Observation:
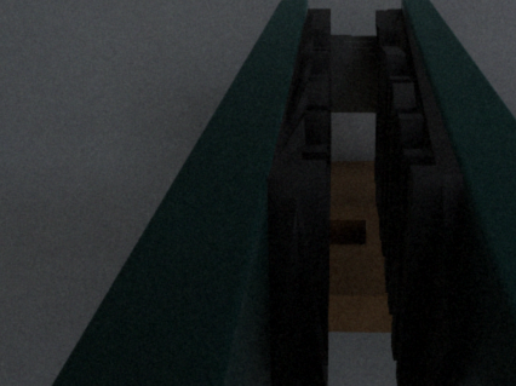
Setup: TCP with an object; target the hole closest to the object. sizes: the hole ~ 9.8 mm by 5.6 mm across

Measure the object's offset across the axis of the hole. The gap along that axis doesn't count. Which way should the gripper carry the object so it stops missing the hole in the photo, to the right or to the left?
It should carry it to the left.

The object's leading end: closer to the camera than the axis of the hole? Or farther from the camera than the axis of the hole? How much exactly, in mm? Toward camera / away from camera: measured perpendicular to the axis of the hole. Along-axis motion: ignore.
2.1 mm farther

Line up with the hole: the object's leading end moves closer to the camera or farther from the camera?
closer

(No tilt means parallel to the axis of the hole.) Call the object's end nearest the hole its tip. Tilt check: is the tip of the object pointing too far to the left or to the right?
left

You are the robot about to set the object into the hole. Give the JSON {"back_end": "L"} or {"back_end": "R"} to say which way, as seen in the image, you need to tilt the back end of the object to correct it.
{"back_end": "L"}

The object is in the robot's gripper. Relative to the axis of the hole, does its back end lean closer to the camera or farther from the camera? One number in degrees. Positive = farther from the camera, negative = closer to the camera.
13

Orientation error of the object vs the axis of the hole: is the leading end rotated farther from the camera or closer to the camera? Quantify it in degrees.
13 degrees closer
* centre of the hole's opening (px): (341,231)
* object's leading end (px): (350,105)
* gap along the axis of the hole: 32.7 mm
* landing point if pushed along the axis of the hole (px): (353,222)
